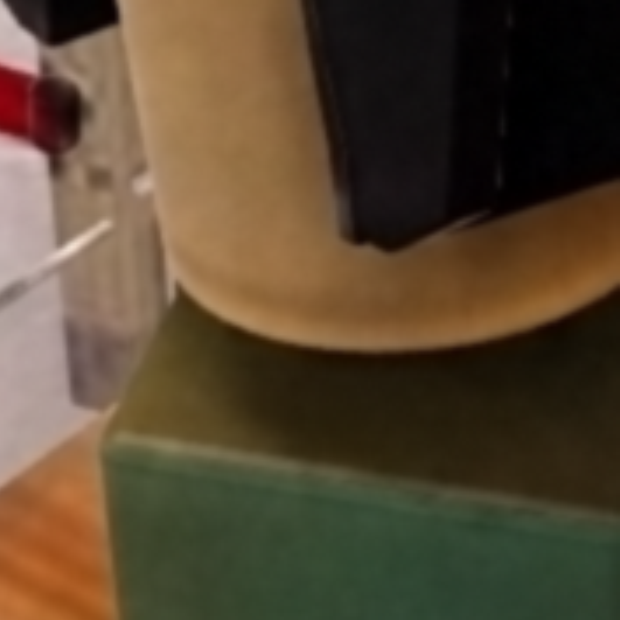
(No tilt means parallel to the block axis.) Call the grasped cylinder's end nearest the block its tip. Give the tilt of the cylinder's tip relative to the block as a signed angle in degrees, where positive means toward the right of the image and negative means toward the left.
+5°
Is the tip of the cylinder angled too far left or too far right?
Too far right
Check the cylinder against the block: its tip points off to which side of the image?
Right
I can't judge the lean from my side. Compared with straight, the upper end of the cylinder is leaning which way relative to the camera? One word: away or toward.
away
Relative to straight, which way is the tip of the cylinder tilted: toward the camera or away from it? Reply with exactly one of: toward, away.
toward
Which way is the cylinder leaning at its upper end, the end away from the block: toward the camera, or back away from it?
Back away from it
